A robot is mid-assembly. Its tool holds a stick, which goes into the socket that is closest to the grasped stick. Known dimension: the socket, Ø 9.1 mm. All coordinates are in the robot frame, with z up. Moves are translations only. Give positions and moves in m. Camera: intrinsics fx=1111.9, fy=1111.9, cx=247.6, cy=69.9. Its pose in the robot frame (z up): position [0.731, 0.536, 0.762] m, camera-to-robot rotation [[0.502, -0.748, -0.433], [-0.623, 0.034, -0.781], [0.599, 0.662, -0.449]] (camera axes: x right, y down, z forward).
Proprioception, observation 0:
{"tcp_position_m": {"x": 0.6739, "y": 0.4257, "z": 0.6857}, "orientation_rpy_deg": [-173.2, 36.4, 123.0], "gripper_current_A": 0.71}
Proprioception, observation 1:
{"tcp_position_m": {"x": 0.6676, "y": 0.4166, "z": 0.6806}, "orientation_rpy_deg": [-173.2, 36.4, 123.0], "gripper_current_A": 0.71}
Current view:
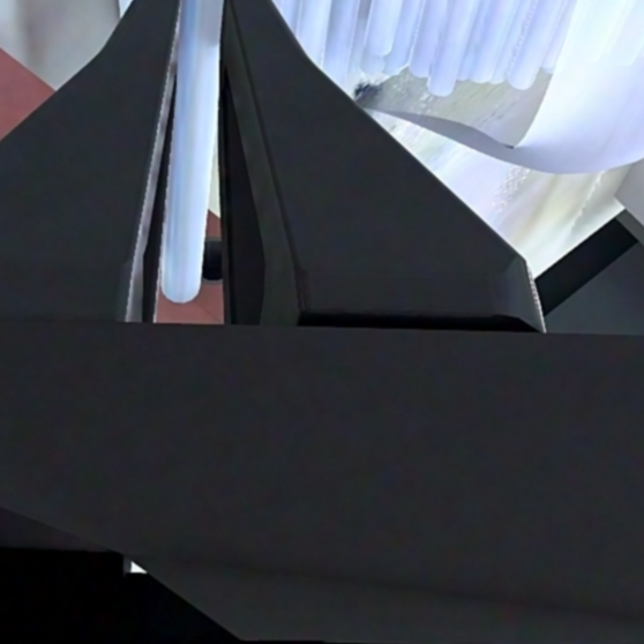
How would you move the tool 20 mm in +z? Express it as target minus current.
{"x": 0.0000, "y": 0.0000, "z": 0.0200}
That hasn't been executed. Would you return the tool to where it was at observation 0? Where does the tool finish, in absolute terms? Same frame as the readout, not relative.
{"x": 0.6739, "y": 0.4257, "z": 0.6857}
